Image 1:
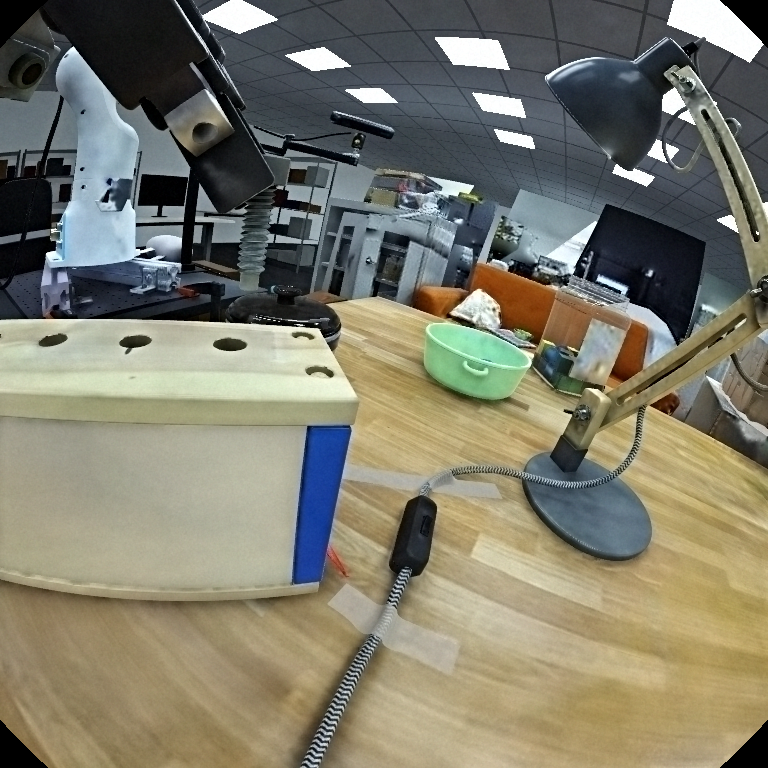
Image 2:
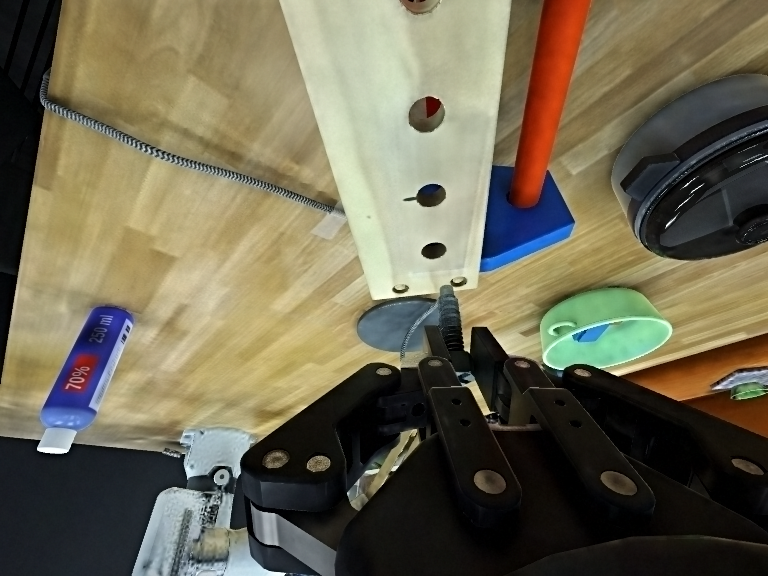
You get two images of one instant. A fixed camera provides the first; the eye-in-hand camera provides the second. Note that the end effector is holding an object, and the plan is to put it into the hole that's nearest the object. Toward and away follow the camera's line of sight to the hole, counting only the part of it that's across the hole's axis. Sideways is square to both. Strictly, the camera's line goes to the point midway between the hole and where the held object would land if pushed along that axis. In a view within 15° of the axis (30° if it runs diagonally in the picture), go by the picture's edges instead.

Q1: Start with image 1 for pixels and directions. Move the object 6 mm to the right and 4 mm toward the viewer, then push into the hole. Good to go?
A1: Not yet. That move goes the wrong way. Tilt the object's rear end 3° away from the viewer, pivoting on its leading end. Shift the object 6 mm to the left and 4 mm toward the viewer. Then slide it straight in.

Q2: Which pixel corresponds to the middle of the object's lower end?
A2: [248, 288]

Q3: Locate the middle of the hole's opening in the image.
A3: [229, 344]

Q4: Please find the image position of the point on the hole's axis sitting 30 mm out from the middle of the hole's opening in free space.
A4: [235, 270]

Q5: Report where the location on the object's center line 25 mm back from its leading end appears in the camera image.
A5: [256, 225]

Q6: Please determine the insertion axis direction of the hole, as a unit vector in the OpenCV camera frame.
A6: [-0.22, 0.88, 0.42]

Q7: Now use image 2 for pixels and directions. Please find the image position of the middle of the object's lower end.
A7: [446, 288]

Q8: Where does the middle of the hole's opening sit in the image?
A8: [433, 251]

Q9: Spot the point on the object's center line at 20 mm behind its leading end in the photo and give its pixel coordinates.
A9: [449, 320]

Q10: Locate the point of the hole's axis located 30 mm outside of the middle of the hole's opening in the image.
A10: [441, 294]

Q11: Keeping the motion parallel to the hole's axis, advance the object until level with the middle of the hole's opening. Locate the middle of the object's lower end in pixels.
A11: [440, 256]

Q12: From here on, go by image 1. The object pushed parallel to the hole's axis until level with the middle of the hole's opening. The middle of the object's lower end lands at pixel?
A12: [243, 341]

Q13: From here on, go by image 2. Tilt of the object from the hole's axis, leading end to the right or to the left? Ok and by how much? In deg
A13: 3° right

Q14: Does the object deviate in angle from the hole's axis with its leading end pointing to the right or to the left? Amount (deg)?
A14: 3° right

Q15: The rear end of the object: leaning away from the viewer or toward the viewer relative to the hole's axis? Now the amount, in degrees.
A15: 1° toward

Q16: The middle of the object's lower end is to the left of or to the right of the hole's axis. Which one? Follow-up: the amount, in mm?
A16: 3 mm right
